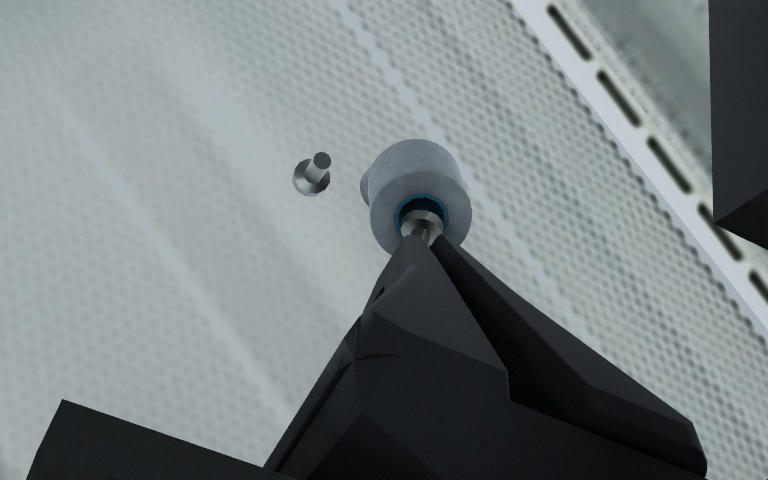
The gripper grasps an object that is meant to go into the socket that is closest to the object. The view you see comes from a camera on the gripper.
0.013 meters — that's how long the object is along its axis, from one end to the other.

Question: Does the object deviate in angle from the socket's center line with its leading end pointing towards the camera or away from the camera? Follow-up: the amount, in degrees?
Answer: Towards, 21.9°

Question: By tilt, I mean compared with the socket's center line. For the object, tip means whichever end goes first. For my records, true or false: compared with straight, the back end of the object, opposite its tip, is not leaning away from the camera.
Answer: False

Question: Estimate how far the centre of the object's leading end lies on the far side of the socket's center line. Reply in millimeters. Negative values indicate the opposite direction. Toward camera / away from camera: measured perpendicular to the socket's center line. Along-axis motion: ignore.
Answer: 0

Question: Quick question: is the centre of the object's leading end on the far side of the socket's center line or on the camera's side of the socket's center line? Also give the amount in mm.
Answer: 0 mm

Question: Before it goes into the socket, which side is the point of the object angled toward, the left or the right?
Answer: It's angled toward the right.
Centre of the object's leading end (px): (422, 223)
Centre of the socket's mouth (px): (421, 218)
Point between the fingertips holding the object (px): (415, 258)
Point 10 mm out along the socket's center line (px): (425, 238)
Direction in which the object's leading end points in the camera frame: [0.16, -0.76, 0.63]
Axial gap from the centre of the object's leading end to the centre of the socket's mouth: 2 mm
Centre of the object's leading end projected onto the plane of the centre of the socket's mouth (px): (421, 219)
